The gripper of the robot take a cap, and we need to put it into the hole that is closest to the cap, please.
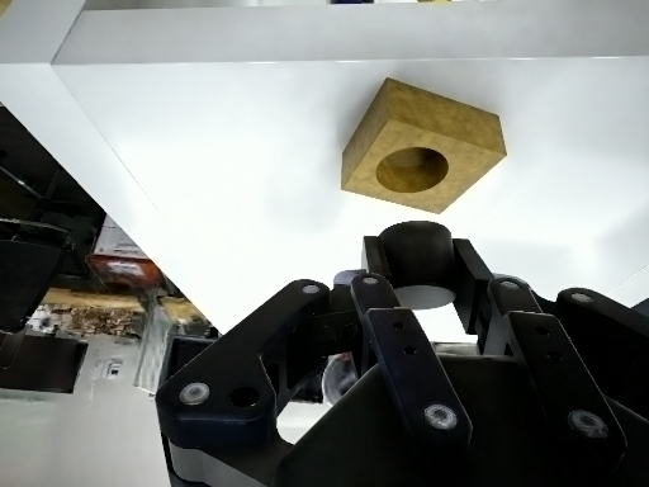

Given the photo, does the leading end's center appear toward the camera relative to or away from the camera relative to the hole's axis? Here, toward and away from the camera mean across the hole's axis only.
away
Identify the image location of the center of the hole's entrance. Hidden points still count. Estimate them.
(411, 171)
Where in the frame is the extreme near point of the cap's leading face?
(412, 219)
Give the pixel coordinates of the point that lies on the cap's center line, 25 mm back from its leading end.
(417, 295)
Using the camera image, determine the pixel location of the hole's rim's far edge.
(412, 193)
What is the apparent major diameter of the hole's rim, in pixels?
73 px
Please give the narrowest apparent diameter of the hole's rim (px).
45 px
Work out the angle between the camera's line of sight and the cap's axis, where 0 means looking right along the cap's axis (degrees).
62°
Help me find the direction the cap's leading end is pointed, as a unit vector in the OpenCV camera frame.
[0.05, -0.89, 0.46]
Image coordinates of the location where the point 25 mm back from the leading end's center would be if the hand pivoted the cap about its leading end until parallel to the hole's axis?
(417, 295)
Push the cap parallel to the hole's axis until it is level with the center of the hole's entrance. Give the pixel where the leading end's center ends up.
(410, 178)
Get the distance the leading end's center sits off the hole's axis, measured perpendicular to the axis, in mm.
5 mm
